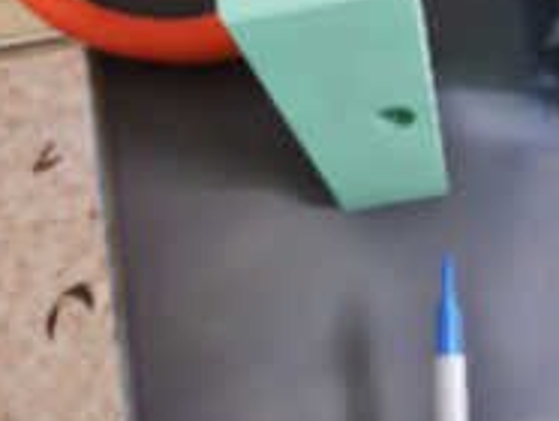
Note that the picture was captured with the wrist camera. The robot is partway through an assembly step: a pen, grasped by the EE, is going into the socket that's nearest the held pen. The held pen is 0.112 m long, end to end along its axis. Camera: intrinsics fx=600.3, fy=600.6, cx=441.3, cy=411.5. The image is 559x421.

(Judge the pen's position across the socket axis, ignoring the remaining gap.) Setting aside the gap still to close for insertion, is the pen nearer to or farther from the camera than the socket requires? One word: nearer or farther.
farther
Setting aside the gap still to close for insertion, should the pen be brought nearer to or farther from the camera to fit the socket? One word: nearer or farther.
nearer
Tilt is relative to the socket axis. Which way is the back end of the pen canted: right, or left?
It's canted left.
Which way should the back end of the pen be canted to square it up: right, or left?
It should be canted right.
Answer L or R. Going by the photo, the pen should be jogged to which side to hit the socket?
L
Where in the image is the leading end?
(446, 256)
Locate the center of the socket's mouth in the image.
(393, 119)
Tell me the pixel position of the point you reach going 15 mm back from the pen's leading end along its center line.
(449, 340)
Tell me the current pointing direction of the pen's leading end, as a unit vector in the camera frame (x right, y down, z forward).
[-0.03, -1.00, -0.04]
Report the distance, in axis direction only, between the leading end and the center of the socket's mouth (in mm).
21.5
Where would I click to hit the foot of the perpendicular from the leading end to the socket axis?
(410, 245)
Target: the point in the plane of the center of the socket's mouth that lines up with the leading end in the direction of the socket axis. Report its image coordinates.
(430, 141)
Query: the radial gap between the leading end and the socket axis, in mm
10.9
